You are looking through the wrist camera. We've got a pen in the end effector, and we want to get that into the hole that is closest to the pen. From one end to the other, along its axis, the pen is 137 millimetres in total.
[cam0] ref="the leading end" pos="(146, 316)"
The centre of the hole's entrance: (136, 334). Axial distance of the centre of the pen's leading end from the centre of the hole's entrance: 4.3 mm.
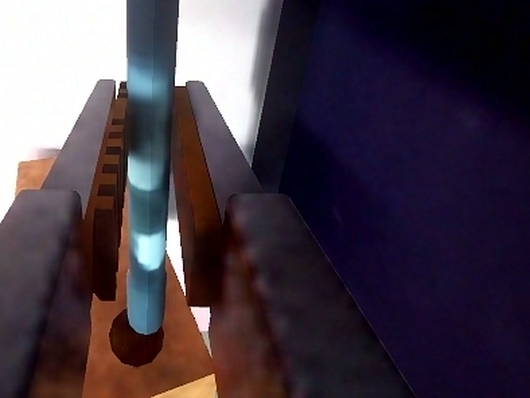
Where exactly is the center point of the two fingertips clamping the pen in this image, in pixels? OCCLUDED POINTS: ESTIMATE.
(149, 112)

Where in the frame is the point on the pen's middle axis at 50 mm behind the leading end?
(148, 187)

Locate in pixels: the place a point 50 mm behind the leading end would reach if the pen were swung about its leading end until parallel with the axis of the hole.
(152, 180)

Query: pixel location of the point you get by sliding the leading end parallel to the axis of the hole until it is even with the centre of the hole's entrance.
(145, 326)

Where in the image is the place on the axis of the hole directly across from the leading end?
(136, 324)

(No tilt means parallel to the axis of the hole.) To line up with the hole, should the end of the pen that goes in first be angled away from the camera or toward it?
toward

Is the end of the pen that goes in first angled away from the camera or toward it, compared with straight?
away

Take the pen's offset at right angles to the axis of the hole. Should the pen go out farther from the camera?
No

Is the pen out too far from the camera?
Yes

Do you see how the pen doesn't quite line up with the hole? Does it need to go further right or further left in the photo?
It needs to go further left.

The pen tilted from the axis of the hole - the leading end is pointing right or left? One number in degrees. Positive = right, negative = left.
1

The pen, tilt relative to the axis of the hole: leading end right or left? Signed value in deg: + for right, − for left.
1

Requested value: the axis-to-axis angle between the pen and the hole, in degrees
3 deg
